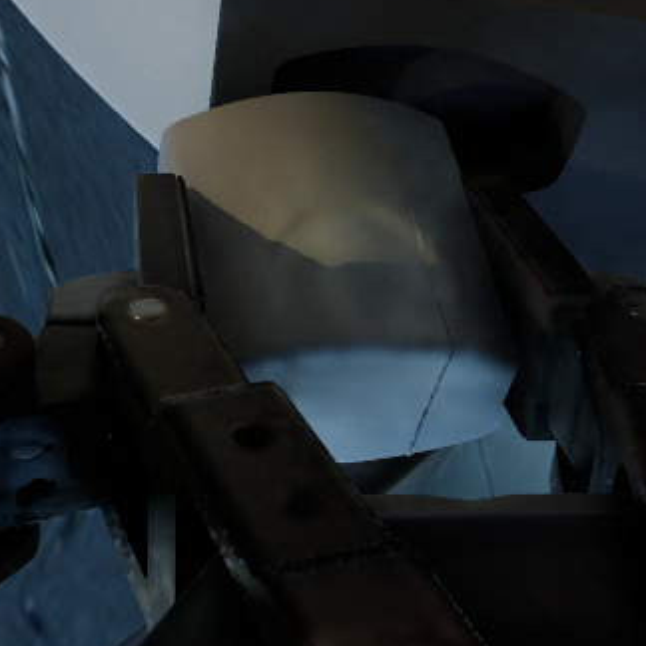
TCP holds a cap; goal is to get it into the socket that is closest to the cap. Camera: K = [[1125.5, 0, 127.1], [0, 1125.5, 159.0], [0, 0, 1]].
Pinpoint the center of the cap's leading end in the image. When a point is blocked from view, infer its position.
(298, 160)
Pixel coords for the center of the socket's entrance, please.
(418, 126)
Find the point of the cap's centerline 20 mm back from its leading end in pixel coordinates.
(318, 258)
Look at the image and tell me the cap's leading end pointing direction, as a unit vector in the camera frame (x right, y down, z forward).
[-0.04, -0.72, 0.69]
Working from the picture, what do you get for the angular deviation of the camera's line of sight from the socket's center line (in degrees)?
45.0
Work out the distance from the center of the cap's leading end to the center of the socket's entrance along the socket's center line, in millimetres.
5.9
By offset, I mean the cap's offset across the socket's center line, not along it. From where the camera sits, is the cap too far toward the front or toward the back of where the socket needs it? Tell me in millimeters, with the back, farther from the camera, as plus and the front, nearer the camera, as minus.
+3.1 mm
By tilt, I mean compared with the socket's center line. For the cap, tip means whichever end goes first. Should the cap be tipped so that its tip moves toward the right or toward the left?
Its tip should move toward the right.
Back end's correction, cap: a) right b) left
b
